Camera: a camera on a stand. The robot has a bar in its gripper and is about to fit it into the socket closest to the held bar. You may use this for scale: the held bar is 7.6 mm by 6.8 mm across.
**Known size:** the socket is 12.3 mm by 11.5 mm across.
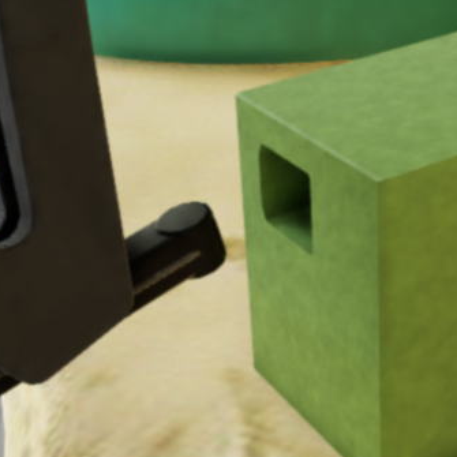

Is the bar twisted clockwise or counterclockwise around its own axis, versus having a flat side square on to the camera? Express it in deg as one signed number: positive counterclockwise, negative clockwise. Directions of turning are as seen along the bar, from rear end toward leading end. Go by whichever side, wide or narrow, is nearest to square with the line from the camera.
-31

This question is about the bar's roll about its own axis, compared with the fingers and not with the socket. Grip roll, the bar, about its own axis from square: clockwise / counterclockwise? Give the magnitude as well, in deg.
clockwise, 15°

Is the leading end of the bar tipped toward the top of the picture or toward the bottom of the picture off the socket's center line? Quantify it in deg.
up, 12°

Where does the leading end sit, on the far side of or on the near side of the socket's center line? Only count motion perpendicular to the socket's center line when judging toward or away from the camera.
near side

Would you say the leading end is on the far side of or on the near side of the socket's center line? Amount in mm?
near side, 3.1 mm

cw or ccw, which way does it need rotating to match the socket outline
cw
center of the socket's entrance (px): [284, 197]
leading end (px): [212, 224]
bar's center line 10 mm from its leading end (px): [144, 266]
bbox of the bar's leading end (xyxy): [193, 197, 234, 254]
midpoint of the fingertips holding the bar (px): [74, 342]
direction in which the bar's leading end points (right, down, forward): [0.81, -0.45, 0.38]
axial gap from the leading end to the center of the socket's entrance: 11.9 mm
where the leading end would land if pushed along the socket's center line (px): [296, 197]
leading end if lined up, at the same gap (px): [202, 224]
